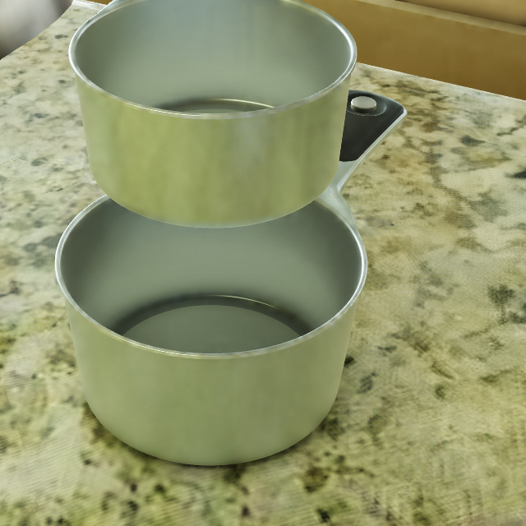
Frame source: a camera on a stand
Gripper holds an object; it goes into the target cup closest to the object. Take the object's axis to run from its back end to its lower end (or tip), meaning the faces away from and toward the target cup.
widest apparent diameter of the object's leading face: 246 px
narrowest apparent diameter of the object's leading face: 128 px
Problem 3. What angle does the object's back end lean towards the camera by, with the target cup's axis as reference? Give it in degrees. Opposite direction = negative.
-1
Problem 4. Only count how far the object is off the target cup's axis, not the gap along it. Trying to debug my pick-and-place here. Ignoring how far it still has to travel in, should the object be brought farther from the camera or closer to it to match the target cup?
Closer
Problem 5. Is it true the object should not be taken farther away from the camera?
Yes
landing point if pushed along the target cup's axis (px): (213, 241)
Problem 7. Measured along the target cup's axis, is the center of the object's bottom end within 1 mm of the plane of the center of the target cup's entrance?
no
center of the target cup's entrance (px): (212, 253)
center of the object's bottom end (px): (214, 161)
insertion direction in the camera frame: [-0.03, 0.80, 0.60]
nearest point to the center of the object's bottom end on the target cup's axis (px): (212, 172)
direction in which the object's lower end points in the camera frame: [-0.02, 0.81, 0.59]
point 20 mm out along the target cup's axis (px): (212, 193)
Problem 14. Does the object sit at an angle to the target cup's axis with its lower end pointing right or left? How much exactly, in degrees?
right, 1°
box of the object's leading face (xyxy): [90, 102, 336, 231]
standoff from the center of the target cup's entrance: 26.6 mm
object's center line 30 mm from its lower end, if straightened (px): (215, 61)
